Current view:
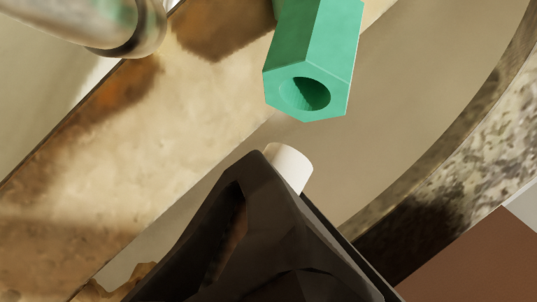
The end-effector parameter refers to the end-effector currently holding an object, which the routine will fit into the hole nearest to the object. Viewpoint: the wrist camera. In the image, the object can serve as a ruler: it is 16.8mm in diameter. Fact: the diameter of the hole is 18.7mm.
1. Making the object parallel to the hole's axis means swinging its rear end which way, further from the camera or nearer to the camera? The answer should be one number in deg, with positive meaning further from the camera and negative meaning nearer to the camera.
-5
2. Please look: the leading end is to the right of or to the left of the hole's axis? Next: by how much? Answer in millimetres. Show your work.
Leading end at (289, 158), hole at (304, 94)
Gap along the axis ≈ 27.0 mm
Pushed straight in, it lands at (305, 94)
Its miss has a component of 0.5 px to the right
Scale that way ≈ 2.82 px/mm
Offset = 0.5 / 2.82 = 0.2 mm
So: Right, 0.2 mm
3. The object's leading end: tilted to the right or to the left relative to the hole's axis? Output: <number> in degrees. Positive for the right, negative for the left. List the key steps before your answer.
Leading end at (289, 158)
20 mm back along its center line: (259, 210)
If it were straight, that would be at (275, 215)
The difference has a component of 17.3 px to the left
At about 3.31 px/mm, that's 17.3 / 3.31 = 5.2 mm
Its rear end leans asin(5.2 / 20) = 15° that way, so its leading end points to the right
So: +15
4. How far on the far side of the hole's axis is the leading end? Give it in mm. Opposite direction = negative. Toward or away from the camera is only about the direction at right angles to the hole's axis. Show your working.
Leading end at (289, 158), hole at (304, 94)
Gap along the axis ≈ 27.0 mm
Pushed straight in, it lands at (305, 94)
Its miss has a component of 0.3 px nearer to the camera
Scale that way ≈ 1.76 px/mm
Offset = 0.3 / 1.76 = 0.2 mm
So: -0.2
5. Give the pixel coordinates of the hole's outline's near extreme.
(308, 77)
